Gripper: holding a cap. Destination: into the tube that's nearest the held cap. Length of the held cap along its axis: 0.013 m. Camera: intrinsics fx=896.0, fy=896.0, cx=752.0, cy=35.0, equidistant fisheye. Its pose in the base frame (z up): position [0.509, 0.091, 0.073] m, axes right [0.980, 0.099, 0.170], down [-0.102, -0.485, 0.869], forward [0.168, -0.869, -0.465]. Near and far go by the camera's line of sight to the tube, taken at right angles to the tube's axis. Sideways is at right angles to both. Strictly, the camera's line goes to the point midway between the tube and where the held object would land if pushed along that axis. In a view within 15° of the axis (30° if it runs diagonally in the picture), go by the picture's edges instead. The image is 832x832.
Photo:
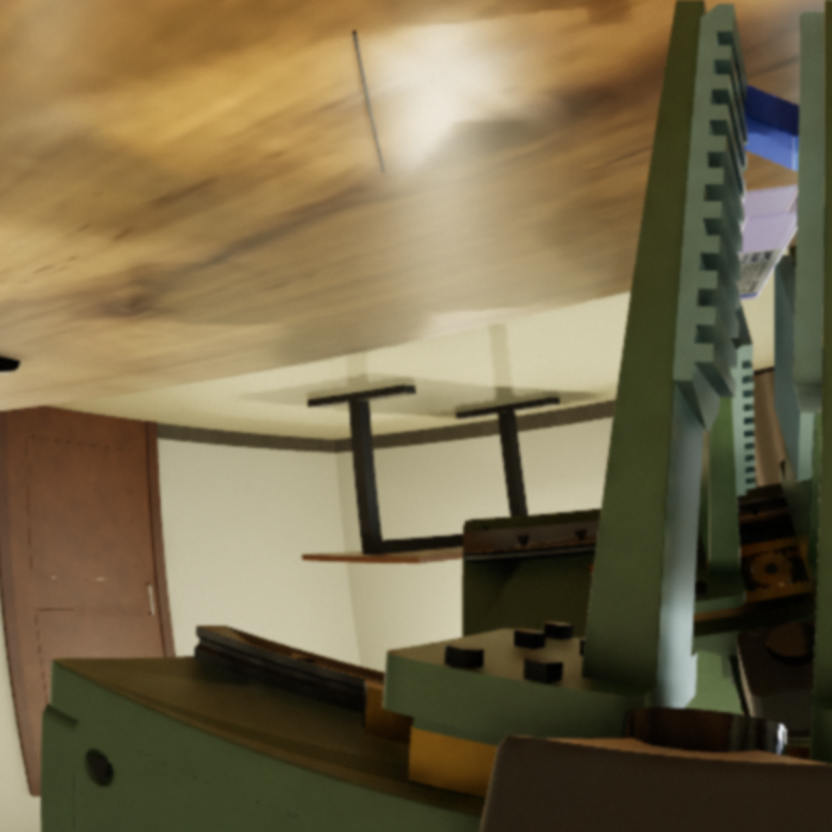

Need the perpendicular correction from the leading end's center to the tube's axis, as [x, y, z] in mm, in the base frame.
[-0.6, -0.1, 5.7]
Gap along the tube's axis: 7 mm
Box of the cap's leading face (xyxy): [742, 131, 808, 173]
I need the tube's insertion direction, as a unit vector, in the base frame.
[0.00, -1.00, -0.02]
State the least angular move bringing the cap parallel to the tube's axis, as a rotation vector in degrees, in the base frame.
[9, 0, -9]
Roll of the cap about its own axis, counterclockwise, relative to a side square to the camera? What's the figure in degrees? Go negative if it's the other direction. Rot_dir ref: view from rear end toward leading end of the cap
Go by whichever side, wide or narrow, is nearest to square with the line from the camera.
-33.0
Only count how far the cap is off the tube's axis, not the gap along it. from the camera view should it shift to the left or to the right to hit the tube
to the right
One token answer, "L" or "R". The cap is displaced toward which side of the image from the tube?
L
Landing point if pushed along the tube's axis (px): (770, 167)
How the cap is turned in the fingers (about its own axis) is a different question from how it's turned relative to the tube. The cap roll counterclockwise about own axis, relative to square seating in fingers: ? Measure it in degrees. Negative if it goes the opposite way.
-25.3
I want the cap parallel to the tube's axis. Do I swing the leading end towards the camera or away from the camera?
Away
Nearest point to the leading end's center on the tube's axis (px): (778, 188)
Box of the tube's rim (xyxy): [741, 186, 805, 217]
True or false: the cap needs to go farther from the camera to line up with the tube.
False
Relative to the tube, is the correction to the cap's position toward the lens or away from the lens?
Toward the lens
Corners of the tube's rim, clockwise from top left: (741, 194), (800, 186), (805, 209), (745, 217)
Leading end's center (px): (775, 152)
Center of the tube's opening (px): (773, 202)
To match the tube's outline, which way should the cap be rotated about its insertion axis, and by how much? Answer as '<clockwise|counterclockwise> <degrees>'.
counterclockwise 37.7
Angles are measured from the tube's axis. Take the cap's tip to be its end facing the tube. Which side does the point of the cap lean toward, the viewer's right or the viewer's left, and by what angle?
The viewer's right, 12.3°
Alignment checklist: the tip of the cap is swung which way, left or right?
right
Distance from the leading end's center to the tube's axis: 6 mm
